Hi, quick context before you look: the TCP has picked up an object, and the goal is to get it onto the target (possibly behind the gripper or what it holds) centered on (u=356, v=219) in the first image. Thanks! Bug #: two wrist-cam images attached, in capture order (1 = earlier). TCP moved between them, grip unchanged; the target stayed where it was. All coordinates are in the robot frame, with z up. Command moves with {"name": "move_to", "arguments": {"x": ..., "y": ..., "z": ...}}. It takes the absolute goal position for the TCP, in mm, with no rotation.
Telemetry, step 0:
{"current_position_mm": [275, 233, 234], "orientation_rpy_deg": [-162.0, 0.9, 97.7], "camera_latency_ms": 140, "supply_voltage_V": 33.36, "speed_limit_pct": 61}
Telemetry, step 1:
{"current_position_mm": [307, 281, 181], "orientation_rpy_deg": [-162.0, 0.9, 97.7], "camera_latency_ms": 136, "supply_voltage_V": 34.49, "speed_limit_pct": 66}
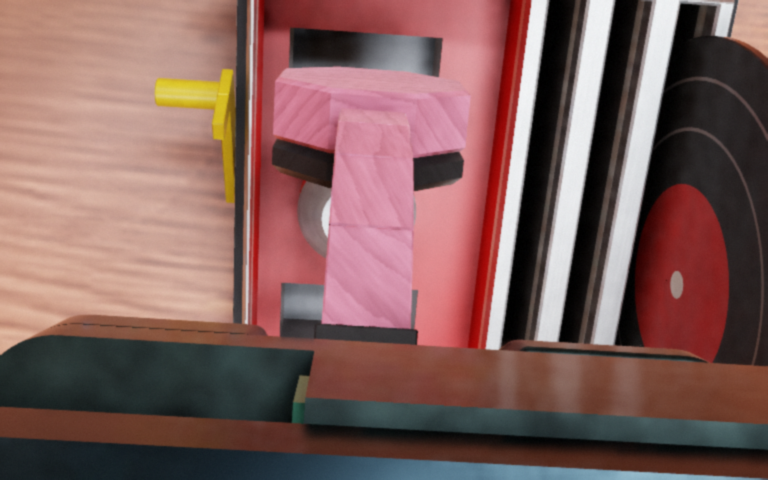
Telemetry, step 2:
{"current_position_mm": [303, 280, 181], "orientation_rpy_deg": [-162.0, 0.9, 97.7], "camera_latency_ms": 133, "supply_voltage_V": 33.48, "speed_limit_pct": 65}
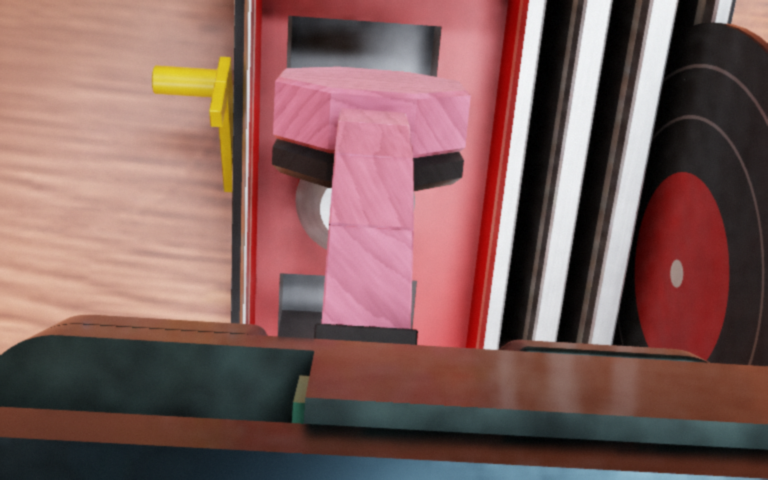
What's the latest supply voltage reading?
33.48 V
